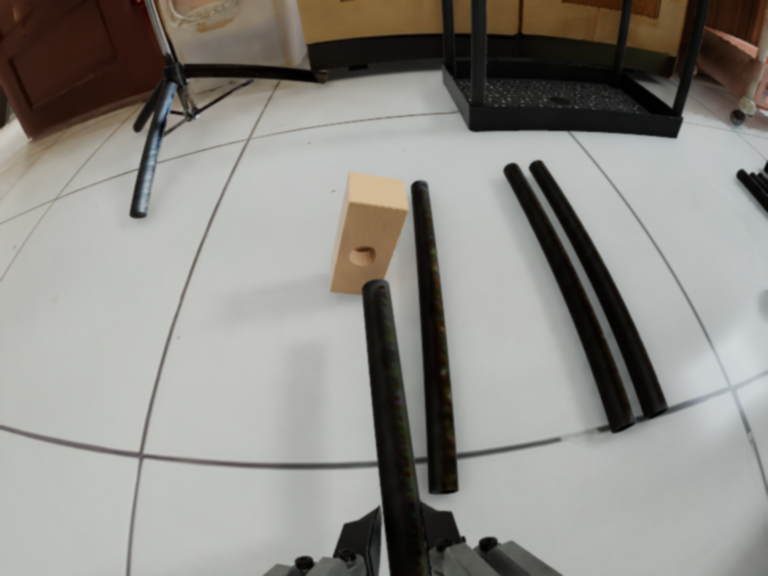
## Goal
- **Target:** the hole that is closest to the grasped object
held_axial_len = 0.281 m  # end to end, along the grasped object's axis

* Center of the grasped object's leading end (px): (376, 288)
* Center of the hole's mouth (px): (363, 256)
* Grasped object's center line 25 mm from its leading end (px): (379, 319)
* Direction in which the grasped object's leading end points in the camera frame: [-0.10, -0.75, 0.66]
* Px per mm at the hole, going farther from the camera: 1.0
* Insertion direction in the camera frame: [-0.07, -0.76, 0.64]
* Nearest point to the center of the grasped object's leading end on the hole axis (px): (364, 286)
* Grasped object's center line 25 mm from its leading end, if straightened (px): (378, 319)
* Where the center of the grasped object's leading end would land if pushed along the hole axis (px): (373, 257)

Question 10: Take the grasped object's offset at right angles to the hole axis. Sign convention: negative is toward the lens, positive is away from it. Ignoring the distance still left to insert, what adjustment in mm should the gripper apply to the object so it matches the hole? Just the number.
-2.0

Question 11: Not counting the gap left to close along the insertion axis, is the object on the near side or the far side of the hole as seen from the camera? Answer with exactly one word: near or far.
far

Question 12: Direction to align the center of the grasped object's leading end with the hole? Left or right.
Left

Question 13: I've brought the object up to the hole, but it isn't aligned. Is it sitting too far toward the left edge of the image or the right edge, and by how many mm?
The right edge, 7.2 mm

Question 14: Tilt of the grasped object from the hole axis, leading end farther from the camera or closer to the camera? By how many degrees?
1° farther

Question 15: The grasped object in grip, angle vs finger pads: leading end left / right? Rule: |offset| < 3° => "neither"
neither
